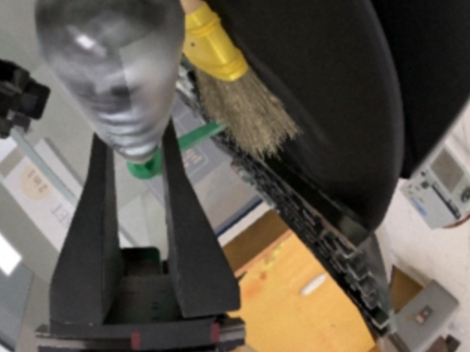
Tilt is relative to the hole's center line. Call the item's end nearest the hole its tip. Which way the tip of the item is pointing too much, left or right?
It points too much to the left.
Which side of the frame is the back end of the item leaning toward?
Right
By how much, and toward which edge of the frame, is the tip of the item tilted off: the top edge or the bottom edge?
9° toward the bottom edge
